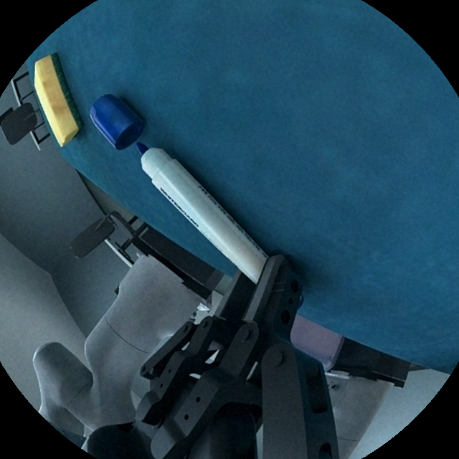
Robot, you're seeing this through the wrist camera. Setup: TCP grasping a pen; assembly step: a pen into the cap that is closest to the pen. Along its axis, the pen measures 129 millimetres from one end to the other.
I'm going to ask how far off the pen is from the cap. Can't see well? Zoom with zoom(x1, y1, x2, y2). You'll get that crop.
zoom(90, 80, 190, 180)
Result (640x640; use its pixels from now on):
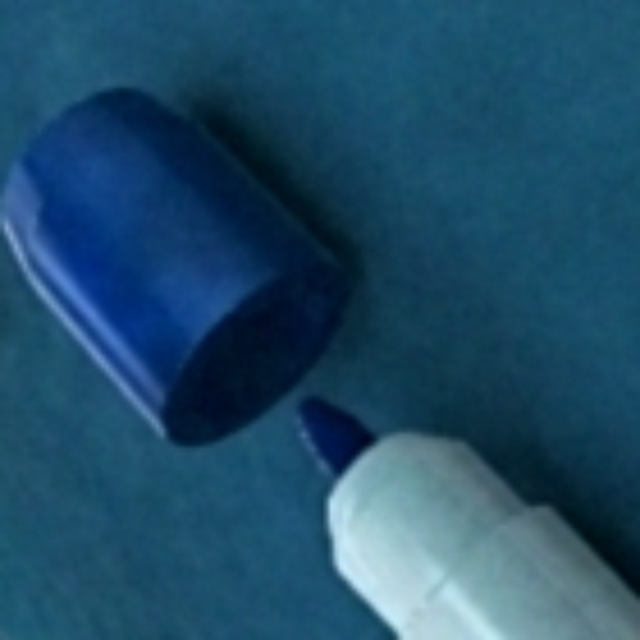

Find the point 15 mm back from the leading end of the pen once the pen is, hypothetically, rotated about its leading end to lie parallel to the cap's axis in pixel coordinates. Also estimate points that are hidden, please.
[428, 535]

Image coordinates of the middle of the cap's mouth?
[260, 359]

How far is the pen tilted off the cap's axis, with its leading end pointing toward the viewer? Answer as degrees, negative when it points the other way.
-1

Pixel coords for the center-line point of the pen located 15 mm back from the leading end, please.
[428, 533]

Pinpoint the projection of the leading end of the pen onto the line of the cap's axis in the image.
[311, 414]

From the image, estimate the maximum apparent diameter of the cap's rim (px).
175

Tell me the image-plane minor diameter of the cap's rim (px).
71

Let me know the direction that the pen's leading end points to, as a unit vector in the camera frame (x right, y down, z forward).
[-0.67, -0.69, -0.26]

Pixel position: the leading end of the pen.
[305, 405]

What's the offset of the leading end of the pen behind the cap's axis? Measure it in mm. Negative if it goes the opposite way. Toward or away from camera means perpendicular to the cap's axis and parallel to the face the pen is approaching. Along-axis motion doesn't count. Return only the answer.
-2

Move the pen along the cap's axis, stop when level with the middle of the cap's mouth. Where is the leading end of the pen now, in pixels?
[253, 348]

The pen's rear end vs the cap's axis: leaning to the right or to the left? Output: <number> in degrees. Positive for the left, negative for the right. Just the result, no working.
0

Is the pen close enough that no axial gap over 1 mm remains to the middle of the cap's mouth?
No

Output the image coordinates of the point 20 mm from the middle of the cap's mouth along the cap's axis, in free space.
[414, 523]
